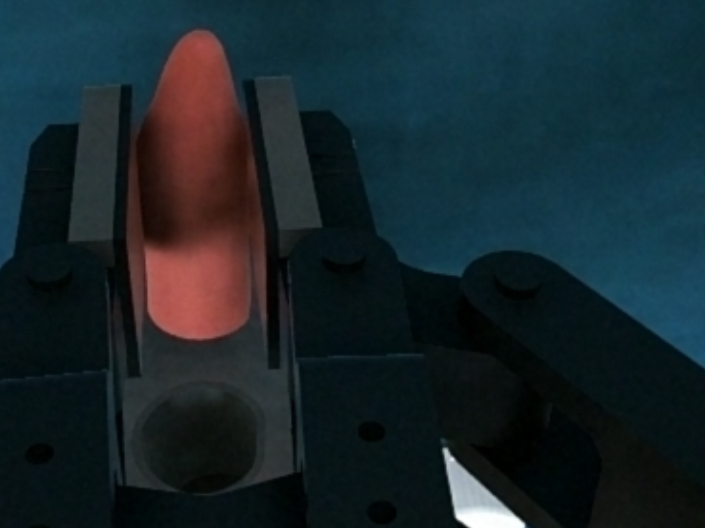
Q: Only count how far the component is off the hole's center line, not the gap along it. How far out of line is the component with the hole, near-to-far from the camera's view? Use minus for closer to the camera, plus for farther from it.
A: +12 mm
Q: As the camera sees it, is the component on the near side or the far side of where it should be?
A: the far side
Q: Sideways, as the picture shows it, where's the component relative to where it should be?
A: Too far right
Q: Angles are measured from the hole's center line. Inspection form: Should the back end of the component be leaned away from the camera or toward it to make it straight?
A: The back end should be leaned 12.0° toward the camera.
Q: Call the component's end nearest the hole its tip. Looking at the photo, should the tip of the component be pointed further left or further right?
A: It should be pointed further right.
